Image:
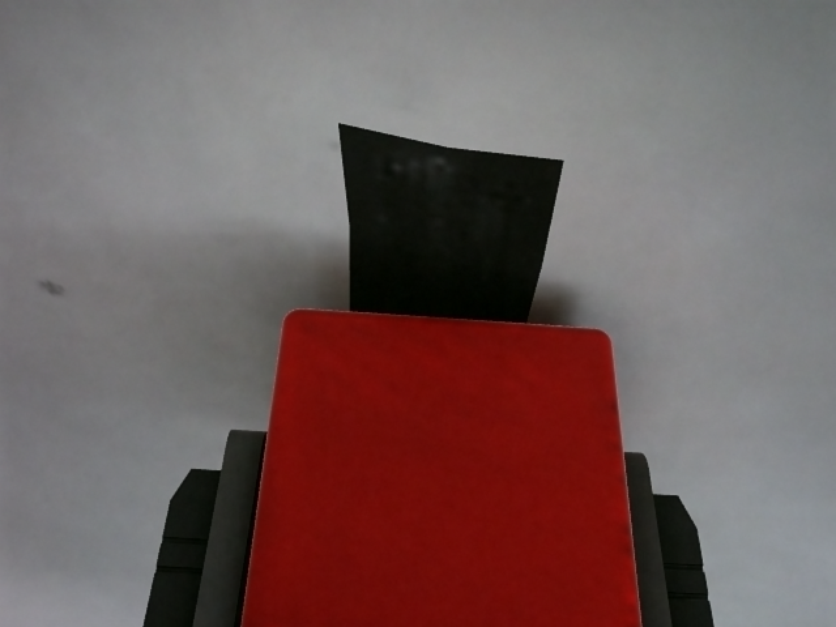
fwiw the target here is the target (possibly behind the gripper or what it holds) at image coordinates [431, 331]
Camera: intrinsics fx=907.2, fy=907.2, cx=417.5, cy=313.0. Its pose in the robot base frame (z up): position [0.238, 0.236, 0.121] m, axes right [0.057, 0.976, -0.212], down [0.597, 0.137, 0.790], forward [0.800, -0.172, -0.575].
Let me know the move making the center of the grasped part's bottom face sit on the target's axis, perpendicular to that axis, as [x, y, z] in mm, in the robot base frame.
[-2.7, -2.5, 0.0]
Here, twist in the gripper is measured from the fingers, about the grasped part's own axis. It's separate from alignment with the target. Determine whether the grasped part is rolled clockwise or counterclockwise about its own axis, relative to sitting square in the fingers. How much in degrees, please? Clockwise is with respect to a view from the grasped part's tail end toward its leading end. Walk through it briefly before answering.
Across its leading end, its midline runs from [291, 383] to [576, 401]
Square in the fingers, that would run from [291, 384] to [576, 400]
So it's rolled about 1° clockwise
Answer: Clockwise, 1°
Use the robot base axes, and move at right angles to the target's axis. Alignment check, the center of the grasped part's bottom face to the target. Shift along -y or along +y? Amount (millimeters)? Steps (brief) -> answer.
Move right ≈ -3.0 mm, along [0.18, 0.98, 0.00]
Move farther from the camera ≈ -2.2 mm, along [0.98, -0.18, 0.00]
y: -3.0 × 0.98 + -2.2 × -0.18 = -2.5 mm
Answer: -y, 2.5 mm
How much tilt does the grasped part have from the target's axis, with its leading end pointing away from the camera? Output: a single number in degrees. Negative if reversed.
-1
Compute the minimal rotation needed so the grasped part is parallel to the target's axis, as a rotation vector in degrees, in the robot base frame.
[10, -3, 0]
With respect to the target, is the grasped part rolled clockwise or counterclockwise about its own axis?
Clockwise
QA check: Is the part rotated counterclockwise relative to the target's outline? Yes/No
No
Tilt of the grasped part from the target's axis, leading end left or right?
Left
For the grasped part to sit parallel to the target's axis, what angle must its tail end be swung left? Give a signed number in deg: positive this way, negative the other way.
+11
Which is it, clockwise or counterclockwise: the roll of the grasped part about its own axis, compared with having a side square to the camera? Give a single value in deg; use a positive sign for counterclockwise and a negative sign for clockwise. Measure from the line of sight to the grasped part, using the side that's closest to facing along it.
-5
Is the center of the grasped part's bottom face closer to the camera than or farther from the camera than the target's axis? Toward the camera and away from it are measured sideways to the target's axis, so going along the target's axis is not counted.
Farther
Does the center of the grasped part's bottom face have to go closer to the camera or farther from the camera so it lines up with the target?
Closer
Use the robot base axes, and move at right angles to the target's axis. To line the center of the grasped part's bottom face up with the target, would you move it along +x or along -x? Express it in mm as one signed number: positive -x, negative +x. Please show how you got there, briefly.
Move right ≈ -3.0 mm, along [0.18, 0.98, 0.00]
Move farther from the camera ≈ -2.2 mm, along [0.98, -0.18, 0.00]
x: -3.0 × 0.18 + -2.2 × 0.98 = -2.7 mm
Answer: +2.7
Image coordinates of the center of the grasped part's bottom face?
[434, 392]
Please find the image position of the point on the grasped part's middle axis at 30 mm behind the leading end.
[430, 576]
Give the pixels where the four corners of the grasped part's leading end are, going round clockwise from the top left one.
[285, 300], [612, 323], [547, 462], [296, 446]
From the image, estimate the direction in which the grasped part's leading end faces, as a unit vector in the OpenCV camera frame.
[0.03, -0.83, 0.56]
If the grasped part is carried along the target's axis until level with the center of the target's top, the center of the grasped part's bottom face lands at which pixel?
[446, 342]
